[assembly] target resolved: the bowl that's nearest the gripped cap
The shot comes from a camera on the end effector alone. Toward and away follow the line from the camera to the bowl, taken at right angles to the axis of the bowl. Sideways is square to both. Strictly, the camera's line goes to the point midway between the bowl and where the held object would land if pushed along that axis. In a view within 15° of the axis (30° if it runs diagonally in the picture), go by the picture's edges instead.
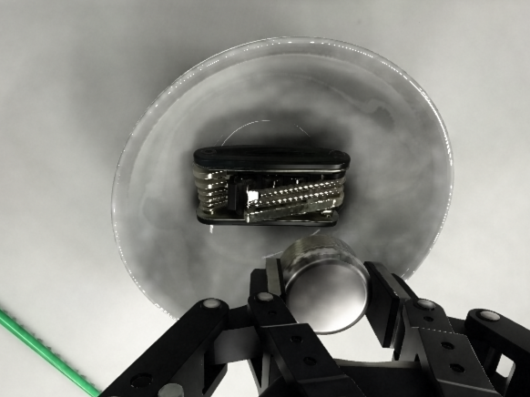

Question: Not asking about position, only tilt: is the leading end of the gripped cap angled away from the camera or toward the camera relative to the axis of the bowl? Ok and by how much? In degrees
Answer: away, 16°

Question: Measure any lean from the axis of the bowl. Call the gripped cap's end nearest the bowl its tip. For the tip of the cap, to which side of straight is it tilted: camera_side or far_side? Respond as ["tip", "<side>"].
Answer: ["tip", "far_side"]

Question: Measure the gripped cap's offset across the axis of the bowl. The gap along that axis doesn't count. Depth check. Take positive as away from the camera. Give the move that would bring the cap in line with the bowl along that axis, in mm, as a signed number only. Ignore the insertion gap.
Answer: -23.7

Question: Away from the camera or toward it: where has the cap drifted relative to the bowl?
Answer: Away from it

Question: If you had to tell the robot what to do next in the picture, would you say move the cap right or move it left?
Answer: I'd say move it left.

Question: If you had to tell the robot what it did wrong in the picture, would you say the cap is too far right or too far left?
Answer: I'd say it's too far right.

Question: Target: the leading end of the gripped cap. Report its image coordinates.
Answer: (316, 272)

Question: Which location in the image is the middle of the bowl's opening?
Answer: (284, 231)

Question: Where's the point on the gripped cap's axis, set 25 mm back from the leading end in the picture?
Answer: (326, 297)

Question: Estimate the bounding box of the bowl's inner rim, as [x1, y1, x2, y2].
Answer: [120, 45, 446, 337]

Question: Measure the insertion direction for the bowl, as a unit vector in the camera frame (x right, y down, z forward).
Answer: [-0.08, -0.61, 0.79]

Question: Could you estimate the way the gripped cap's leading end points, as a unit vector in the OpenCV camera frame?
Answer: [0.03, -0.39, 0.92]

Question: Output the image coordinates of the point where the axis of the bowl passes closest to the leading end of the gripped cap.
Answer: (287, 240)

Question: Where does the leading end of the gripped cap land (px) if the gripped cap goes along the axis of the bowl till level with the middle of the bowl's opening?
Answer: (312, 263)
